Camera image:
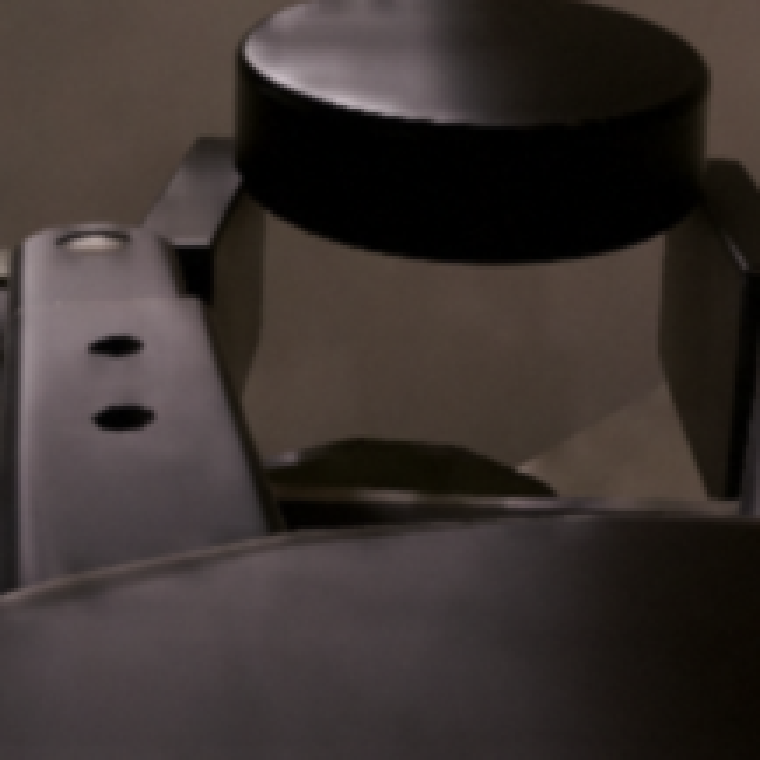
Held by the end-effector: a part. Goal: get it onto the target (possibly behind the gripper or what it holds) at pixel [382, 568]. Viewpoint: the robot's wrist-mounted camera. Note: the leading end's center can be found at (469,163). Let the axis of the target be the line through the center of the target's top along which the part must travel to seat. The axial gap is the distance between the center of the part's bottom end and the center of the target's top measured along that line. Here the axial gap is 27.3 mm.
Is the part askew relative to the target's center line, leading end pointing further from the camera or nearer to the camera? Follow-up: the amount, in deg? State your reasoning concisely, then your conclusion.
If it were straight, the part would be seen about 67° from end-on
It's seen about 68° from end-on
Its tail end leans 68 - 67 = 1° further from the camera, so its leading end points nearer to the camera
Final answer: 1° nearer

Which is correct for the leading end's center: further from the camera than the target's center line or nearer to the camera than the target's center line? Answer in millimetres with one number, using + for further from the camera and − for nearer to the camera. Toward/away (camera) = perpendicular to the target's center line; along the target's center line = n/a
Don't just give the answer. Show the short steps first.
Leading end at (469,163), target at (382,568)
Gap along the axis ≈ 27.3 mm
Pushed straight on, it lands at (457,415)
Its miss has a component of 154.9 px further from the camera
Scale that way ≈ 6.43 px/mm
Offset = 154.9 / 6.43 = 24.1 mm
Final answer: 24.1
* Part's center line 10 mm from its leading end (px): (474,65)
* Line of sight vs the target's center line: 53°
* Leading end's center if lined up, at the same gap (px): (392,277)
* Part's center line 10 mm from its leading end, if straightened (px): (473,66)
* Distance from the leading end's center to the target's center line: 24.9 mm
